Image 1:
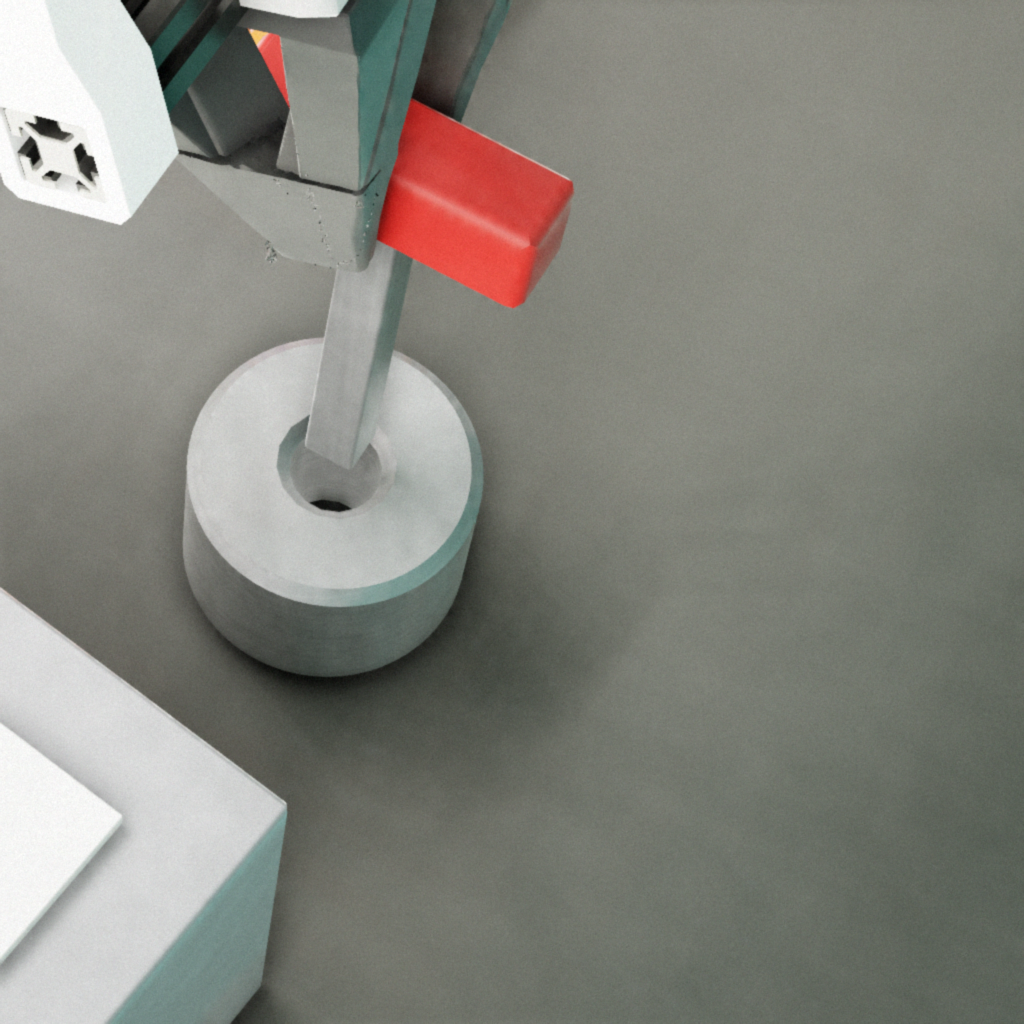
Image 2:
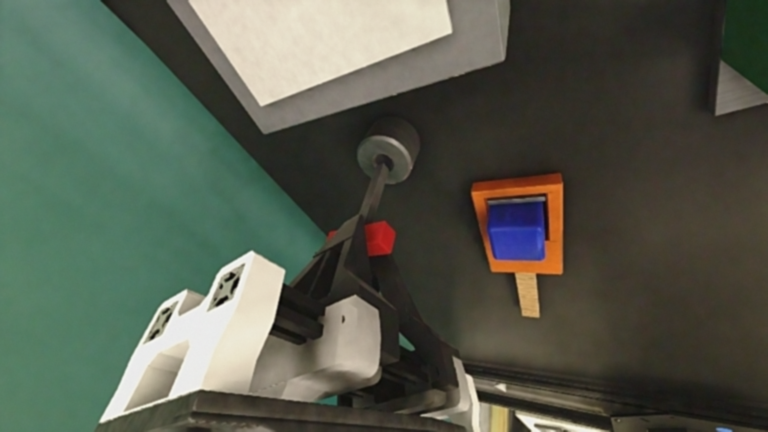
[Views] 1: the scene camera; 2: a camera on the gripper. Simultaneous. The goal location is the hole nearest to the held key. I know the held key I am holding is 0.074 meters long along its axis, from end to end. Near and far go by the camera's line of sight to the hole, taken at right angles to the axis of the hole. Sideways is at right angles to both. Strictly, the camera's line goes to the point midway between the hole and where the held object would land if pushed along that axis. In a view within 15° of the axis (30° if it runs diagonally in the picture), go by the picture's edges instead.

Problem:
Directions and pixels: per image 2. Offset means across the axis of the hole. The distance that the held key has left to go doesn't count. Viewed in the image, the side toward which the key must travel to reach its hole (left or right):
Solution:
Left

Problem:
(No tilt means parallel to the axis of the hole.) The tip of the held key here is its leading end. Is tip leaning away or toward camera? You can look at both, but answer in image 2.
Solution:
toward

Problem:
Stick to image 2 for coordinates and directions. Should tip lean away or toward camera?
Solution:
away

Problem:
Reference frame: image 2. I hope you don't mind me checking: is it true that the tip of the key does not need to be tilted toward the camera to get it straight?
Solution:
Yes

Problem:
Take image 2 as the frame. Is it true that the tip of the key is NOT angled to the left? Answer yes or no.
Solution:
no

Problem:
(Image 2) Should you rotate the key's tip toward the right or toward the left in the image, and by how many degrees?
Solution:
Toward the right, 7°
